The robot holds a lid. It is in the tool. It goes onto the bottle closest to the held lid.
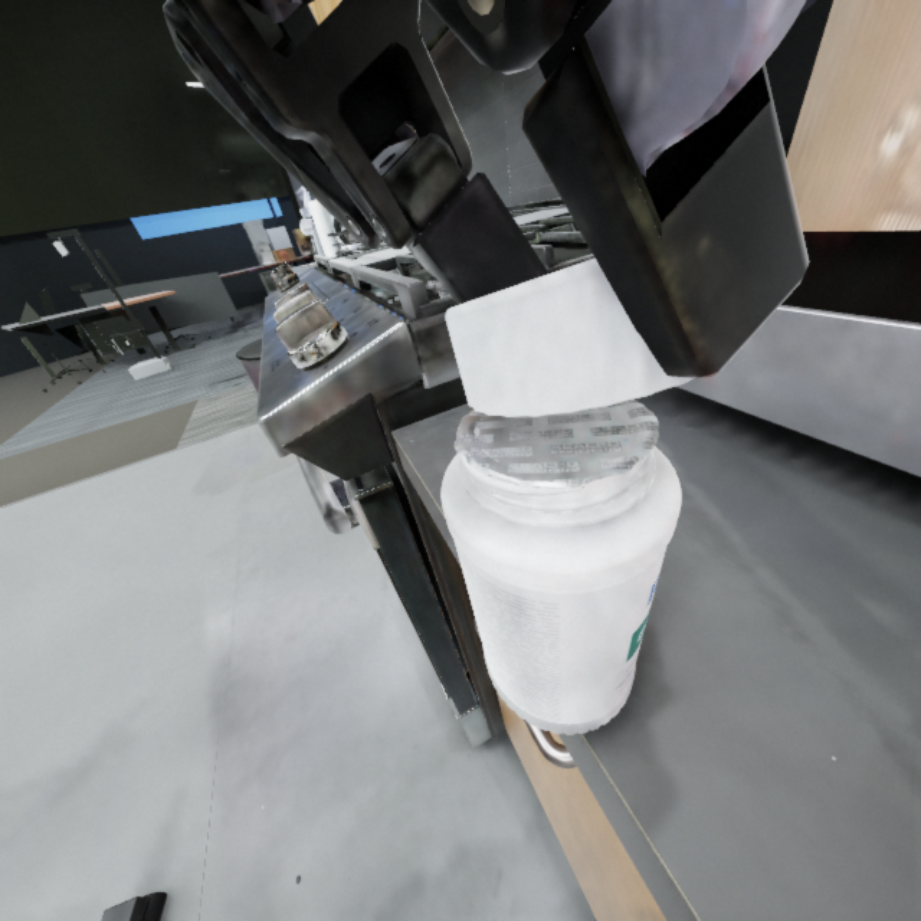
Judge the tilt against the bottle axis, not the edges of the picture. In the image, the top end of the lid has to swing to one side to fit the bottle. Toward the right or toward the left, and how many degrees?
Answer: Toward the right, 10.5°
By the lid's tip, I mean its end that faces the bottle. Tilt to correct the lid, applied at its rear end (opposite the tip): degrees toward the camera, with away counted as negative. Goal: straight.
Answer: 9.6°
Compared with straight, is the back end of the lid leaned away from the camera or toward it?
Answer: Away from the camera
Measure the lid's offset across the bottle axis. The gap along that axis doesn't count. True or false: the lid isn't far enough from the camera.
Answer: False
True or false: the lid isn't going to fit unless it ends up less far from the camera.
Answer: True
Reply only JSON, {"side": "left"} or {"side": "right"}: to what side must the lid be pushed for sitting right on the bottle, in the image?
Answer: {"side": "left"}
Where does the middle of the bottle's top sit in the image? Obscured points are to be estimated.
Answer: [549, 422]
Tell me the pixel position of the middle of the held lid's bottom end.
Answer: [585, 368]
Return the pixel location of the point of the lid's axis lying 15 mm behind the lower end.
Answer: [573, 292]
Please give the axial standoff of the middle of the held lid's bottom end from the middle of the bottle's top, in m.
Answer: 0.008 m
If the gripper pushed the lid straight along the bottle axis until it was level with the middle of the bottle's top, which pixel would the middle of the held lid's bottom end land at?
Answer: [584, 401]
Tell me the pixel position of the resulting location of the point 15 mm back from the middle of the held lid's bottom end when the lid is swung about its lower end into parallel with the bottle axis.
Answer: [589, 290]
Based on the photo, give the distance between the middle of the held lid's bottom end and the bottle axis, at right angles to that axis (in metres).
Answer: 0.011 m
